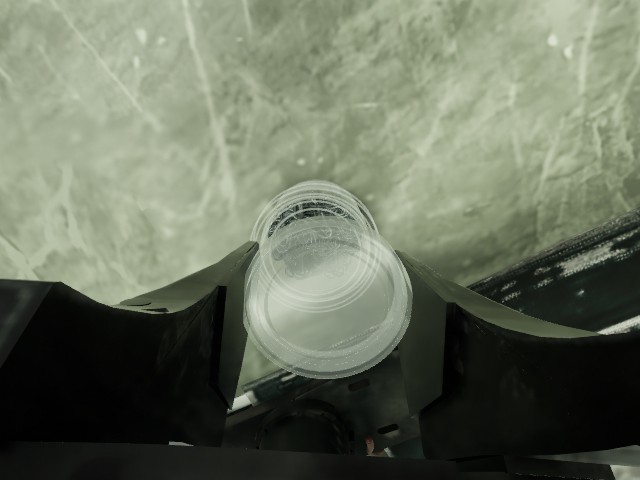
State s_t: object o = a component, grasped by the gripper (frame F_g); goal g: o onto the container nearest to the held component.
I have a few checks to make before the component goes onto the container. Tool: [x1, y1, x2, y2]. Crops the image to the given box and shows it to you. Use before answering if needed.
[220, 120, 500, 400]
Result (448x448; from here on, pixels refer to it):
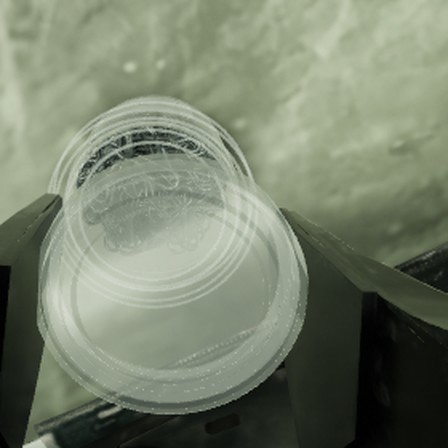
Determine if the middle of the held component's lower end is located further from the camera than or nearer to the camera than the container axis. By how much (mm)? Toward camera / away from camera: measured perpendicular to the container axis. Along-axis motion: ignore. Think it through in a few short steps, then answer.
Leading end at (169, 275), container at (152, 214)
Gap along the axis ≈ 27.9 mm
Pushed straight on, it lands at (167, 231)
Its miss has a component of 16.4 px further from the camera
Scale that way ≈ 3.34 px/mm
Offset = 16.4 / 3.34 = 4.9 mm
Answer: 4.9 mm further
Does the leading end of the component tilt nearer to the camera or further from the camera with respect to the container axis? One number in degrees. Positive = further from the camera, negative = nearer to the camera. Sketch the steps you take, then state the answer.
If it were straight, the component would be seen about 26° from end-on
It's seen about 26° from end-on
Its rear end leans 26 - 26 = 0°
Answer: 0
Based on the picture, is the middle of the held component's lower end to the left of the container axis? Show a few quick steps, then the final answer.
Leading end at (169, 275), container at (152, 214)
Gap along the axis ≈ 27.9 mm
Pushed straight on, it lands at (167, 231)
Its miss has a component of 15.3 px to the right
Scale that way ≈ 3.57 px/mm
Offset = 15.3 / 3.57 = 4.3 mm
Answer: No
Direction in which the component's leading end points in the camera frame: [0.00, -0.30, 0.95]
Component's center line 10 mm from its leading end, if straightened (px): (170, 296)
